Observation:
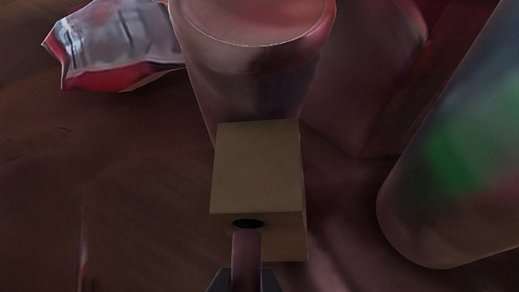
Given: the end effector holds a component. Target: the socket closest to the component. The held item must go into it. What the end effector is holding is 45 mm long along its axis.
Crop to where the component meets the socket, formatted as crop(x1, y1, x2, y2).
crop(200, 192, 300, 292)
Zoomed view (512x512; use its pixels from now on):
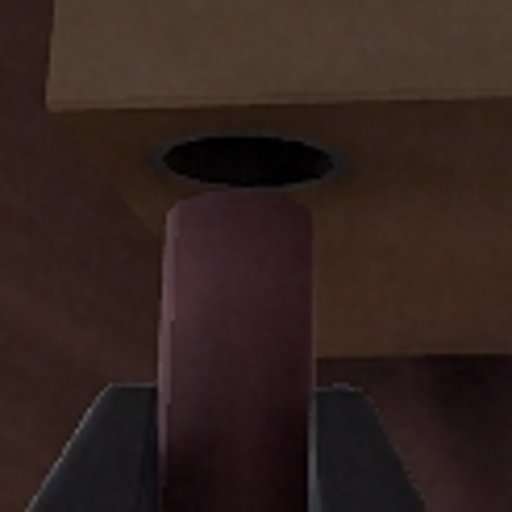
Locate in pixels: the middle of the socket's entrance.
(248, 162)
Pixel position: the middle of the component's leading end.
(241, 218)
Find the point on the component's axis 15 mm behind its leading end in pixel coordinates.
(234, 450)
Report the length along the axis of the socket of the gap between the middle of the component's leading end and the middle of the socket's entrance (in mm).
3 mm
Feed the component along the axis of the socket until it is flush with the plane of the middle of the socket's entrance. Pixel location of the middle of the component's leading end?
(242, 169)
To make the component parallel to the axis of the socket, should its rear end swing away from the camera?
yes
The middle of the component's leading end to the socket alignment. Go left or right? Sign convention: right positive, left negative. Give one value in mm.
0
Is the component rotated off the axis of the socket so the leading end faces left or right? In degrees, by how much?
0°
